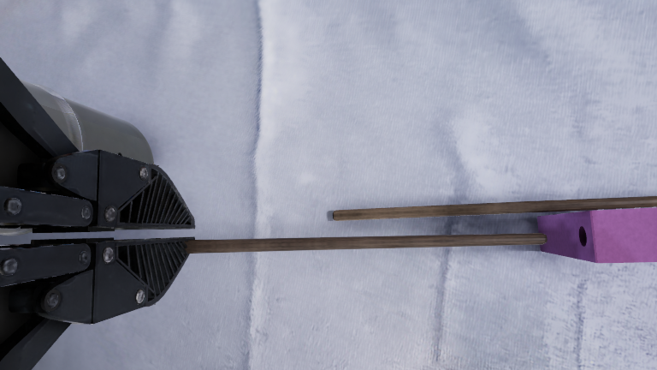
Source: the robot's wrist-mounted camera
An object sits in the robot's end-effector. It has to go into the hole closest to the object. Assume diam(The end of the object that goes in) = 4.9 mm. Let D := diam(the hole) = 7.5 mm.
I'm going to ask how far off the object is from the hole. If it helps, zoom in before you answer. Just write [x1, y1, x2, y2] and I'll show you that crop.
[440, 150, 610, 320]
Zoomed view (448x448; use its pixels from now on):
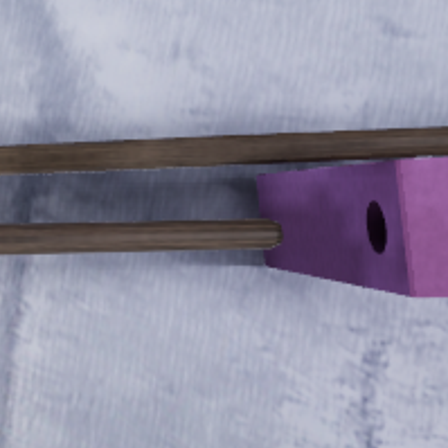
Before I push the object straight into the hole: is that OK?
No. Swing the object's back end 4.2° away from the camera, pivoting on its leading end. Move the object 6.4 mm towards the camera. Then guide it straight in.
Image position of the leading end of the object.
[278, 233]
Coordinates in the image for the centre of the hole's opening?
[376, 227]
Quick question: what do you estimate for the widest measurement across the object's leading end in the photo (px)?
31
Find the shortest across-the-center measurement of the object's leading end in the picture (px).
11
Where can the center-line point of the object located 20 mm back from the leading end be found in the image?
[139, 236]
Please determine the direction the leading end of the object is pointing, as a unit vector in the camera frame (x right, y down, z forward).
[0.99, -0.05, -0.16]
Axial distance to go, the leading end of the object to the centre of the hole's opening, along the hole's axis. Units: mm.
11.1 mm
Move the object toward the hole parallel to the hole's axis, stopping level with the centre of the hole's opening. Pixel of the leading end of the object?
[360, 230]
